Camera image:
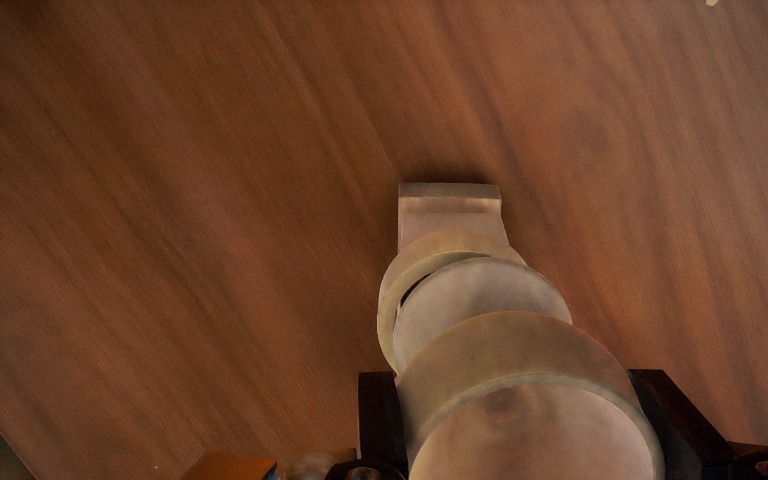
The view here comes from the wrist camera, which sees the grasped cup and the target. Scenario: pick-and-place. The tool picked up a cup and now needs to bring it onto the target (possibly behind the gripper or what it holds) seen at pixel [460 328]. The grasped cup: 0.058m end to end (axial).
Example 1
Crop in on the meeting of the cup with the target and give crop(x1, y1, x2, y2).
crop(250, 40, 690, 480)
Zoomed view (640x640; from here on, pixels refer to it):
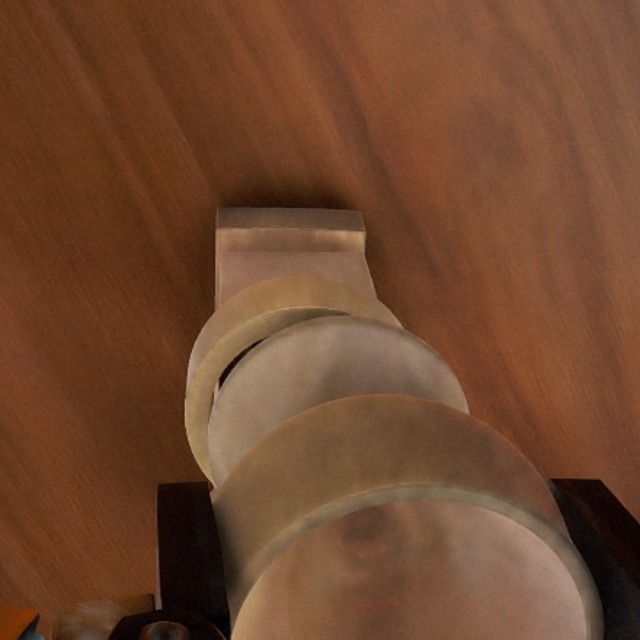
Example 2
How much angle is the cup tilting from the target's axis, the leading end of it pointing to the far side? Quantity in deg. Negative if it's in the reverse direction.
0
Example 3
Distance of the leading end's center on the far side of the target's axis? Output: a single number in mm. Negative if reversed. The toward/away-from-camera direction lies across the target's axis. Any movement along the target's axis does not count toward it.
-1
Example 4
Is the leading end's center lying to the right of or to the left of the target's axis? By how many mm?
5 mm right
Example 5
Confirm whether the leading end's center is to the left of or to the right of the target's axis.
Right
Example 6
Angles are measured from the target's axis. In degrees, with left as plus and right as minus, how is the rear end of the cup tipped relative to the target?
-4°
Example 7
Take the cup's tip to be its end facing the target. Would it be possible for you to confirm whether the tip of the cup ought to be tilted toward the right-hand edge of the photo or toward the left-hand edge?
It ought to be tilted toward the right-hand edge.
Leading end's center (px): (336, 432)
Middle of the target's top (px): (306, 419)
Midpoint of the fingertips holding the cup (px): (370, 540)
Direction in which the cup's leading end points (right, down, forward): [-0.04, -0.35, 0.93]
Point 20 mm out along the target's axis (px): (313, 480)
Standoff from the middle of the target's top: 7 mm
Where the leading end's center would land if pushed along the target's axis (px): (332, 410)
